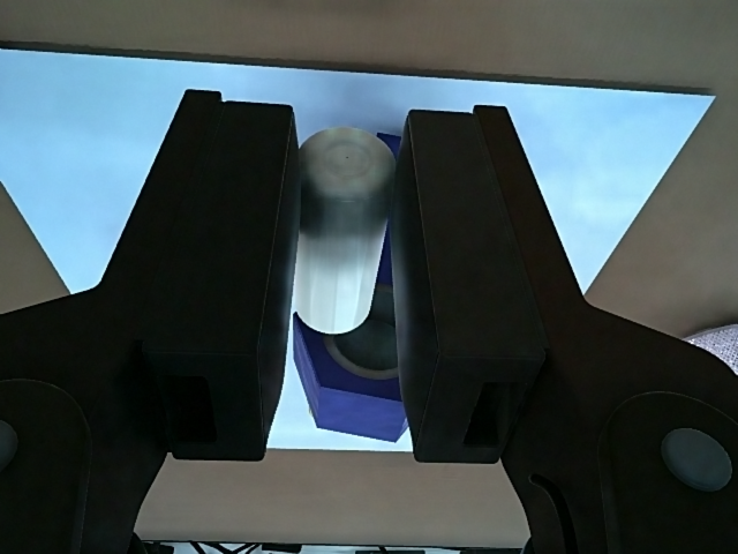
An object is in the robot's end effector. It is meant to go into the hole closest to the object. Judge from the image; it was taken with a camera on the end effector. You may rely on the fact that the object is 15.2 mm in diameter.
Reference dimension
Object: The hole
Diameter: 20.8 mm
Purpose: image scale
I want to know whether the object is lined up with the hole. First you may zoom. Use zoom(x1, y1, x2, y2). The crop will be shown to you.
zoom(130, 30, 570, 470)
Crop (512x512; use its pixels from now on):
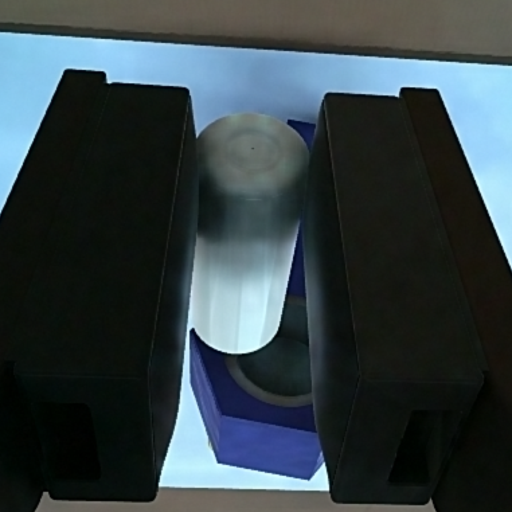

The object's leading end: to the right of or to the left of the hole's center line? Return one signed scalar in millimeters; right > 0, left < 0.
-10.1

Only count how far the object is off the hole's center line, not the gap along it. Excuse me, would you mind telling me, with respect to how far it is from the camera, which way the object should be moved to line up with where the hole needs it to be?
Farther from the camera

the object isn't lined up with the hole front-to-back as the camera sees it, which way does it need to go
back, away from the camera

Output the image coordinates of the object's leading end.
(235, 315)

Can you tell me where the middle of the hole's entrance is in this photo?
(287, 347)

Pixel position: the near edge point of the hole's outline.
(281, 395)

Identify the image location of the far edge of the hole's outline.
(293, 303)

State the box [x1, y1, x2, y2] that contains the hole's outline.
[233, 303, 340, 396]

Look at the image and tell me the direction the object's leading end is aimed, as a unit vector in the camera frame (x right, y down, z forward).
[-0.10, 0.57, 0.82]

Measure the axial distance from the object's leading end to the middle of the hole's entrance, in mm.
14.9 mm

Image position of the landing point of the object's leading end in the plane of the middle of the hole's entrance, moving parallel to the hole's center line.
(232, 358)

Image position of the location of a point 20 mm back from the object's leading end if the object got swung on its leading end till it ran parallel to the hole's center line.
(242, 242)

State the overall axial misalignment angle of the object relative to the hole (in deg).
1 degree
